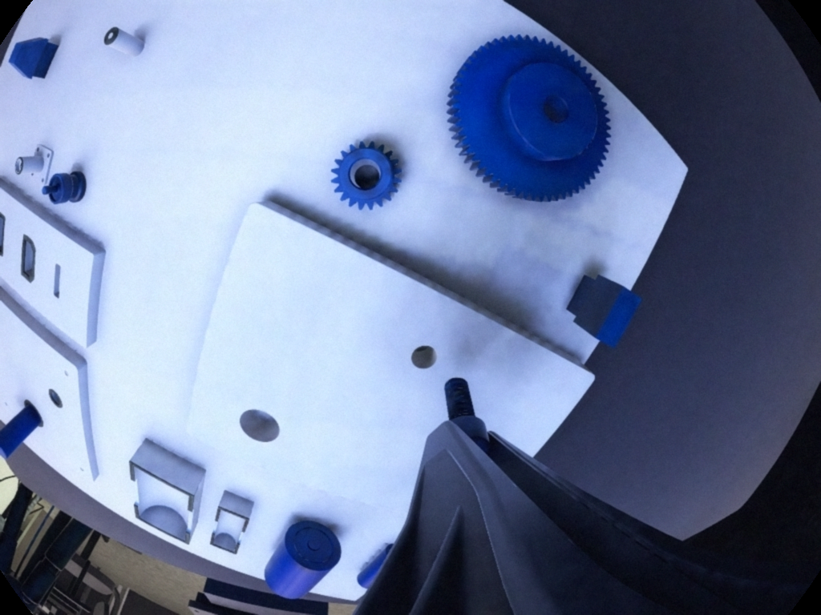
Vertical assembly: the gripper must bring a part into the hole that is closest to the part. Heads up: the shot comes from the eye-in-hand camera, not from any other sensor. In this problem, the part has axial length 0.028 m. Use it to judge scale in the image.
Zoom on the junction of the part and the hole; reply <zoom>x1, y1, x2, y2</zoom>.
<zoom>380, 310, 530, 460</zoom>
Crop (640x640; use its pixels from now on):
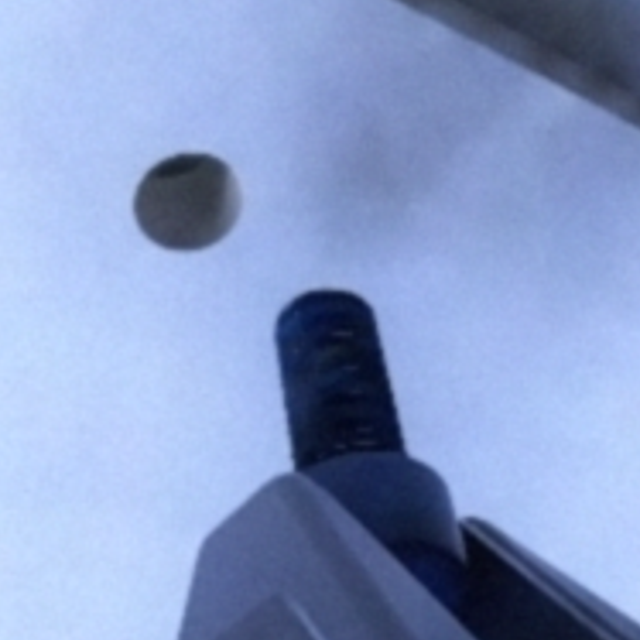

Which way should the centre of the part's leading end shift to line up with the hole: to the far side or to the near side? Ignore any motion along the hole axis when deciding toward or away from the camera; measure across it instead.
Near side

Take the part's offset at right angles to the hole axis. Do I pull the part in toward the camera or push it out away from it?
Pull it in toward the camera, 8.9 mm.

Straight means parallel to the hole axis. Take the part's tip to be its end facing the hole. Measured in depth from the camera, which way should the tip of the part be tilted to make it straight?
Away from the camera

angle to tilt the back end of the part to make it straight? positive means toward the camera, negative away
+6°

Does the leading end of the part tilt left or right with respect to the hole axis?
Right

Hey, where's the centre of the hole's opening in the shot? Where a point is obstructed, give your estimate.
(189, 203)

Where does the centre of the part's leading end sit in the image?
(323, 323)

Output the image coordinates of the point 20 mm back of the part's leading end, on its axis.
(359, 510)

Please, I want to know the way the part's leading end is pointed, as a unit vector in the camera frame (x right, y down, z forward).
[-0.02, -0.46, 0.89]

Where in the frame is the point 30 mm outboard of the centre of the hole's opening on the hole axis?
(254, 422)

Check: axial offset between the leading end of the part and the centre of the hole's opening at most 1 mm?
No

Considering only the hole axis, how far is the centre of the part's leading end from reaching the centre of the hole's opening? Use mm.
9.9 mm

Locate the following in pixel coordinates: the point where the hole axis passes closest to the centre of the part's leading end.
(207, 264)

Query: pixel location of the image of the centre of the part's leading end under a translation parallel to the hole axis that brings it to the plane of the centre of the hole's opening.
(298, 260)
